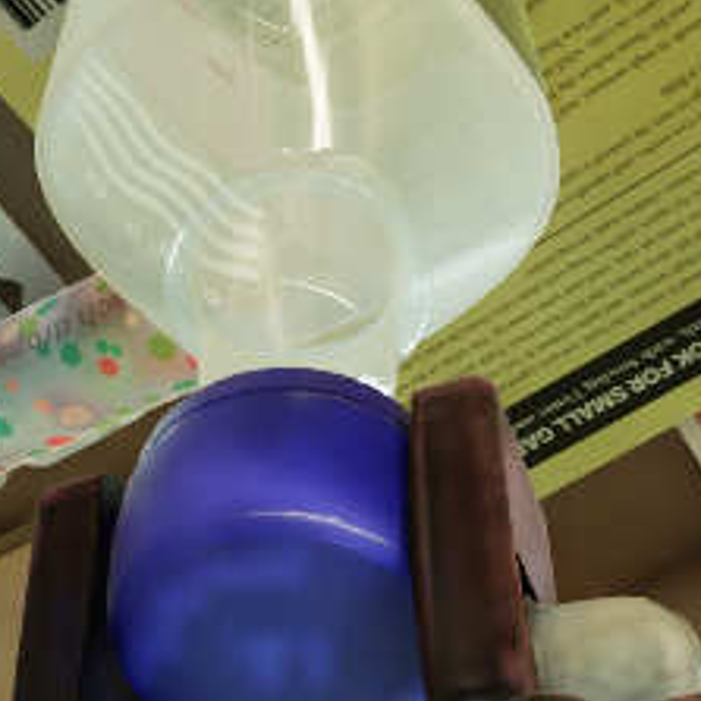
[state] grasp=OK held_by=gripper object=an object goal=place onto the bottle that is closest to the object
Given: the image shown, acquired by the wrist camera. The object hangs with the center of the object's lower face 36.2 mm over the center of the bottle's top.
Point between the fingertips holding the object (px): [295, 494]
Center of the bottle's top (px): [297, 380]
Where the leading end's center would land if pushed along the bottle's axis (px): [296, 279]
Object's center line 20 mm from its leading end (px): [284, 641]
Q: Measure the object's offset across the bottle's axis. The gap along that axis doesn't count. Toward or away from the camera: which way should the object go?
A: Away from the camera
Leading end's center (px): [292, 490]
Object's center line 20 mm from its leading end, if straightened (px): [289, 644]
